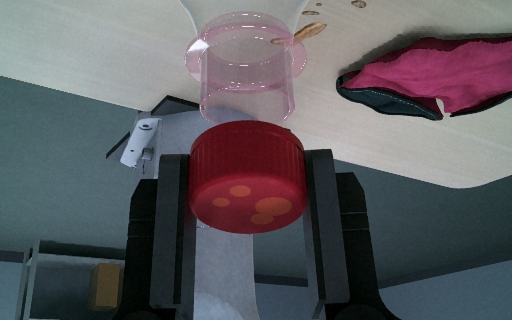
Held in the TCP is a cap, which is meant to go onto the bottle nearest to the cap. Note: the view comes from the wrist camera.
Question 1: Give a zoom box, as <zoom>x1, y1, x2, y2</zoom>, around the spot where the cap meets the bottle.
<zoom>130, 70, 360, 300</zoom>
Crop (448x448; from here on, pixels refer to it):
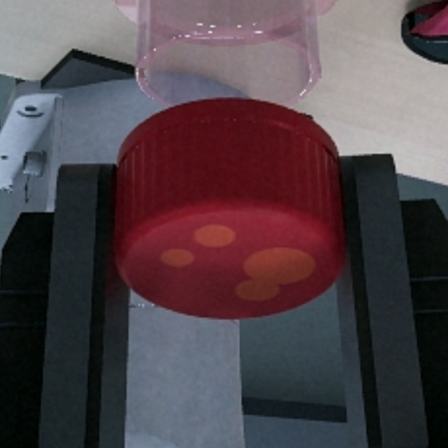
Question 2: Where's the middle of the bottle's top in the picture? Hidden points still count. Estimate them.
(228, 78)
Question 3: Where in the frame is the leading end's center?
(228, 166)
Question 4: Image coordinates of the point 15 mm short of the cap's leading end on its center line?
(229, 265)
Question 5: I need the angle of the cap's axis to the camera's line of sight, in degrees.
54 degrees
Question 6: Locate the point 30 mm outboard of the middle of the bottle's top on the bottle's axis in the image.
(230, 296)
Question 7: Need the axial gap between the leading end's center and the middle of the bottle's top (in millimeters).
11 mm
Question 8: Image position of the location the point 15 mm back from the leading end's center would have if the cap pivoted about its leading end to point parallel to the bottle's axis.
(229, 275)
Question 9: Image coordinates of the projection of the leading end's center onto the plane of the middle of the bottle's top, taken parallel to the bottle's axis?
(228, 90)
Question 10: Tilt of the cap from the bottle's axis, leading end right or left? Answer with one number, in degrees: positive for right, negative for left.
0
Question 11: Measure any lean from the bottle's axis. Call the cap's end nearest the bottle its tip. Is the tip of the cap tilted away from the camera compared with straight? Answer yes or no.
yes
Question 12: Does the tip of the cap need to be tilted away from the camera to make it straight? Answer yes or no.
no
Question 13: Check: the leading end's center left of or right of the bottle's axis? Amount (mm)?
0 mm
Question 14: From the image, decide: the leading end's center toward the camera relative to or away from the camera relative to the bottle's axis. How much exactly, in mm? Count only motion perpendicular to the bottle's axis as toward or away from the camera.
away, 3 mm
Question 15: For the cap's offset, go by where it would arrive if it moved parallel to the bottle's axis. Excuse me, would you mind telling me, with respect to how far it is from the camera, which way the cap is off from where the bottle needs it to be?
Too far from the camera
